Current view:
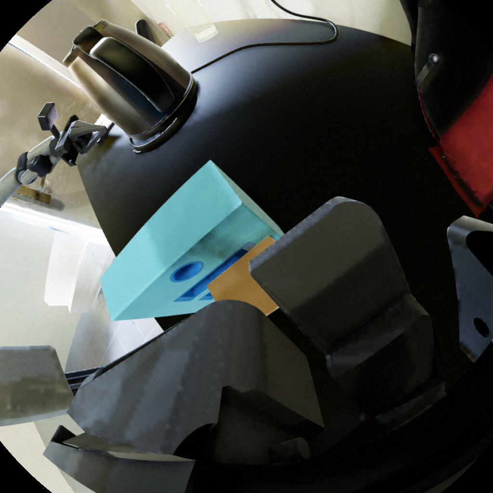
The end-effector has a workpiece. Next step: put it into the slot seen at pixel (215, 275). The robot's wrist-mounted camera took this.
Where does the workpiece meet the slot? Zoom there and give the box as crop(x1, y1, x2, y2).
crop(140, 110, 360, 330)
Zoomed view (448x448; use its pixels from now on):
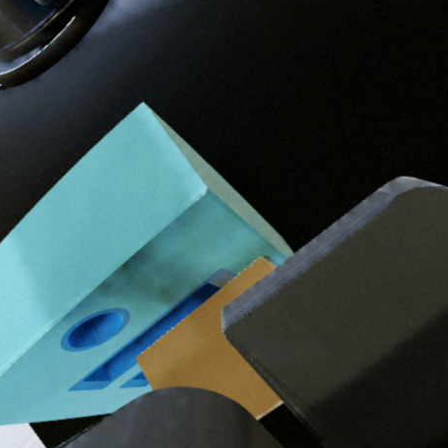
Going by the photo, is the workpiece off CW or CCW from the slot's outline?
It's off 2° CCW.
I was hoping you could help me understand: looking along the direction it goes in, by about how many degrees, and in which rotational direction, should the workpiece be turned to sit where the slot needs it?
2° clockwise
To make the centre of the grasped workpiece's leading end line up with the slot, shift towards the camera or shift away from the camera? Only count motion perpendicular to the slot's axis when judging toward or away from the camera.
away
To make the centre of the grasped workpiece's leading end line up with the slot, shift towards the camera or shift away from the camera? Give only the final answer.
away
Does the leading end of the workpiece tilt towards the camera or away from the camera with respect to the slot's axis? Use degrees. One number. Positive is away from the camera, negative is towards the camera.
0
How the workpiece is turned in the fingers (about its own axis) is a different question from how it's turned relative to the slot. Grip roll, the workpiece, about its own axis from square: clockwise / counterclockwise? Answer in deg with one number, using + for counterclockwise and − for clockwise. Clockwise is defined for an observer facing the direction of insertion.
2
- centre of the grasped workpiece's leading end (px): (203, 311)
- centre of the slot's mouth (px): (153, 337)
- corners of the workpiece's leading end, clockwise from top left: (133, 357), (260, 255), (274, 264), (156, 357)
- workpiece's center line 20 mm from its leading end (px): (240, 369)
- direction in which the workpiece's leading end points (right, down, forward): [-0.52, -0.77, 0.37]
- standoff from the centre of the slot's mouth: 0.0025 m
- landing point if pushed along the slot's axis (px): (199, 304)
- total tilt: 1 degree
